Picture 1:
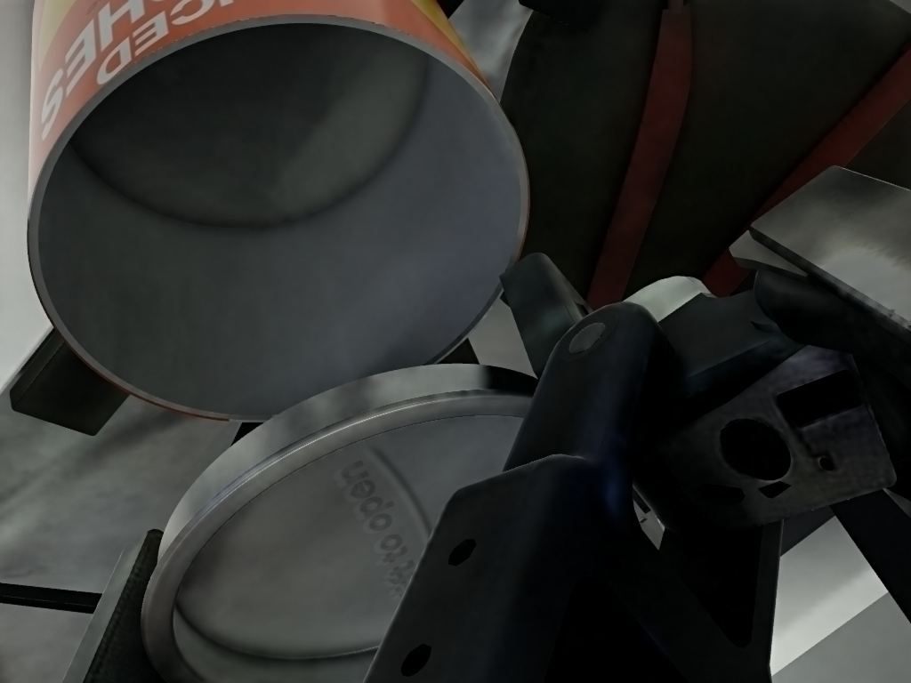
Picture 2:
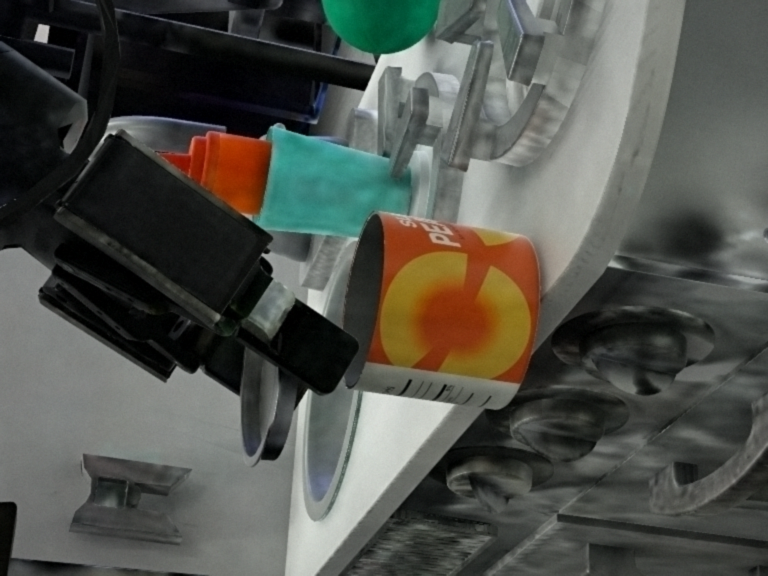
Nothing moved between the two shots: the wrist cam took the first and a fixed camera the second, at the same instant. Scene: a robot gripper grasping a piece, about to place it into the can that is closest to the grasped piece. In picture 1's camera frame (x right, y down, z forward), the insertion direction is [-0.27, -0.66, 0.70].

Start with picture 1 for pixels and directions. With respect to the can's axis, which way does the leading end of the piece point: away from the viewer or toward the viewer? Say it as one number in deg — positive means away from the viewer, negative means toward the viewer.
-2

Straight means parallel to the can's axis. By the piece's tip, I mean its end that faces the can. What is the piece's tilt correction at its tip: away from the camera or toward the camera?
The tip needs 2° away from the camera.

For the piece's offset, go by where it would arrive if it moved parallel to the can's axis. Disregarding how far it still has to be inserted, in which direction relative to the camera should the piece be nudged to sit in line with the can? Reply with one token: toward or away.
toward

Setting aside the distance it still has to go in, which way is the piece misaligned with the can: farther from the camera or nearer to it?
Farther

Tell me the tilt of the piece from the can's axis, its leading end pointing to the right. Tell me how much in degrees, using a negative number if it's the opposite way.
-4

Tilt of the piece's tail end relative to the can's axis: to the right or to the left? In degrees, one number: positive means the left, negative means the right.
-4

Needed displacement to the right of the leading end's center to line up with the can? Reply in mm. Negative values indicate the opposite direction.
-1.7

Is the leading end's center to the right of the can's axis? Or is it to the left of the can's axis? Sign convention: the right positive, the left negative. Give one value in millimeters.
1.7
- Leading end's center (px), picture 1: [387, 527]
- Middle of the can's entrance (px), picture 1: [294, 247]
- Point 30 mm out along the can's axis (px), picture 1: [339, 412]
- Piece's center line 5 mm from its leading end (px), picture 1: [398, 557]
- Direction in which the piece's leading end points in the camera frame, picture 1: [-0.34, -0.66, 0.67]
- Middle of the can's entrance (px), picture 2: [362, 299]
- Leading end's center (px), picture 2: [280, 375]
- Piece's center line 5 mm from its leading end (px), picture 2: [266, 373]
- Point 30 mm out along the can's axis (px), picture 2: [279, 286]
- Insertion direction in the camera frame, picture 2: [0.97, 0.16, 0.20]
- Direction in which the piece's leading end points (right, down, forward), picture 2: [0.96, 0.11, 0.27]
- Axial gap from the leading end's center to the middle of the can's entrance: 24.0 mm
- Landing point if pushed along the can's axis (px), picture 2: [346, 384]
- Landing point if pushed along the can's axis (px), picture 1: [351, 402]

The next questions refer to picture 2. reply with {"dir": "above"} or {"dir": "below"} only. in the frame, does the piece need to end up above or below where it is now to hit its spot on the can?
{"dir": "above"}

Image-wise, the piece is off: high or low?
Low

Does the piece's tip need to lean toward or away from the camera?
It needs to lean toward the camera.

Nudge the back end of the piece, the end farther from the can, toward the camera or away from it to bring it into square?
Away from it
